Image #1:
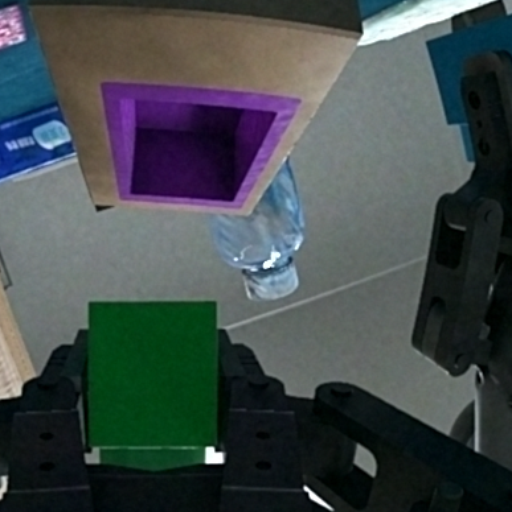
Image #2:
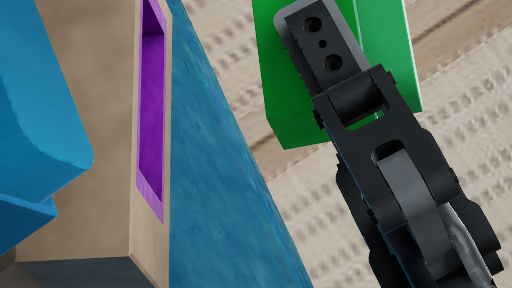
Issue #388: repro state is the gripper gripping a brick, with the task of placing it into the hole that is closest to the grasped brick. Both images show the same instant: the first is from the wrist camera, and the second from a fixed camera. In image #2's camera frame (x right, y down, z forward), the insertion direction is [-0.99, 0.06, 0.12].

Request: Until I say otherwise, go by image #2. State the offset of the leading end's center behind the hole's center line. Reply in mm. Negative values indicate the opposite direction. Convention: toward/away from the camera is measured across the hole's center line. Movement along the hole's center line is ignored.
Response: 14
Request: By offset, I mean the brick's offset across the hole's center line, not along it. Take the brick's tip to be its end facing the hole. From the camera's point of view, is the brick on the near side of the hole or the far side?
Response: The far side.
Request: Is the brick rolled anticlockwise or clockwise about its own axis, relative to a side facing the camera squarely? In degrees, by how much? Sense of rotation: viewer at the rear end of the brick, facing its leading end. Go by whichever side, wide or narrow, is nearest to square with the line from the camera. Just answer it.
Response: Clockwise, 26 degrees
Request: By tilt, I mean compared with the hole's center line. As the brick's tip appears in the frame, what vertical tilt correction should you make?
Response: Tip tilted up
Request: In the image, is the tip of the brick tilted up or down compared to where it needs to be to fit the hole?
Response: down
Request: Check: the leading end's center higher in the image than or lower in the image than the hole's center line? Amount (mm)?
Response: Higher, 12 mm
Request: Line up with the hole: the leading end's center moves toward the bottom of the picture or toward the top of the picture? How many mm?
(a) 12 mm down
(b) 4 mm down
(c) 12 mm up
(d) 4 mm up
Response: a
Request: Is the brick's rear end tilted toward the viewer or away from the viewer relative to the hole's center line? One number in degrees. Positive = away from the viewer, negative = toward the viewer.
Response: -2
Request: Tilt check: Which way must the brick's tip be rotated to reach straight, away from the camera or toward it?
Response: The tip must be rotated 2° toward the camera.
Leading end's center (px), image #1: (152, 303)
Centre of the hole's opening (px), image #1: (189, 160)
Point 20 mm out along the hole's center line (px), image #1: (185, 228)
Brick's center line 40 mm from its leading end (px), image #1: (152, 435)
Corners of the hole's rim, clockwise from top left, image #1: (119, 98), (278, 112), (233, 202), (129, 194)
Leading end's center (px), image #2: (265, 56)
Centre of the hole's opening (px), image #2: (152, 97)
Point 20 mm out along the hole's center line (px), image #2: (208, 93)
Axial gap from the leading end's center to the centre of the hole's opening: 39 mm
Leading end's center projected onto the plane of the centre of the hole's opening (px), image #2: (157, 64)
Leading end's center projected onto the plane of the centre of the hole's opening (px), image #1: (161, 178)
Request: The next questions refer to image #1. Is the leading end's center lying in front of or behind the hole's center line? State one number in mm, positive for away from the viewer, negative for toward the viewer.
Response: 16
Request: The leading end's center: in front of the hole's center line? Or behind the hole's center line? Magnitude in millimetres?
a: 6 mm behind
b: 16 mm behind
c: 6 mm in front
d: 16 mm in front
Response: b
